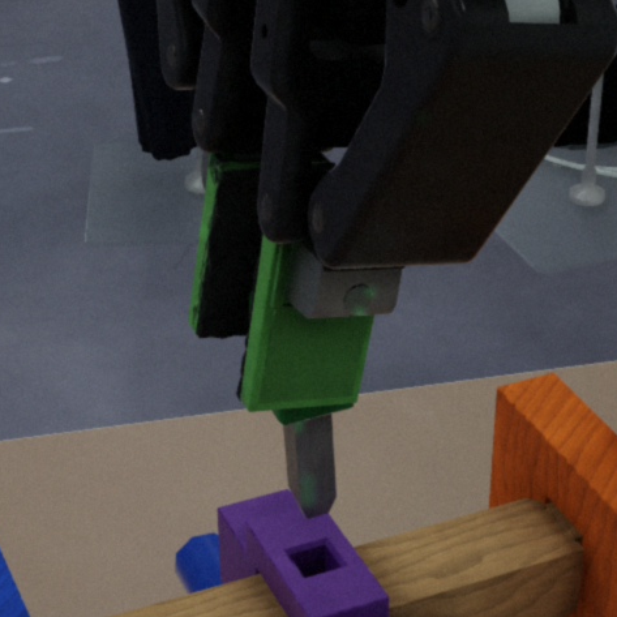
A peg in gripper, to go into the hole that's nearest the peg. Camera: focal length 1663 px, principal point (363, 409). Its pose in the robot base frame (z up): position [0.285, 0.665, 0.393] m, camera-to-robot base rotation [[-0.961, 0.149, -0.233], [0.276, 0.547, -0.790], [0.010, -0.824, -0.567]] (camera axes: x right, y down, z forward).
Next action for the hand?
Tilt the peg's top 3 deg to the right, pivoting on its lower end. Turn it 3 deg anticlockwise, as seen from its top. Then slide it straight in.

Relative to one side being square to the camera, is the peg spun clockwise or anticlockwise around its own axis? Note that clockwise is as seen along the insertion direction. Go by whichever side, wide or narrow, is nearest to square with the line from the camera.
Anticlockwise

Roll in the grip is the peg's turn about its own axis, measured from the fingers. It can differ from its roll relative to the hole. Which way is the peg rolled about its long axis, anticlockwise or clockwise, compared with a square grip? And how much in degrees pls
2 deg clockwise

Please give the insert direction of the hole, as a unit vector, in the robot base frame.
[0.00, 0.00, -1.00]

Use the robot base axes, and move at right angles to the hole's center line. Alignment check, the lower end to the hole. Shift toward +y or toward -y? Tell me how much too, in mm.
0.0 mm
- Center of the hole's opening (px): (315, 557)
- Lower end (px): (313, 509)
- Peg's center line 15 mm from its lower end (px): (309, 452)
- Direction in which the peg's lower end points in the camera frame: [0.04, 0.82, 0.58]
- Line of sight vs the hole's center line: 50 deg
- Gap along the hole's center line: 13.0 mm
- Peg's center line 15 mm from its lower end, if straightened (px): (313, 451)
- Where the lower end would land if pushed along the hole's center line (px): (314, 558)
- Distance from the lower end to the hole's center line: 0.3 mm
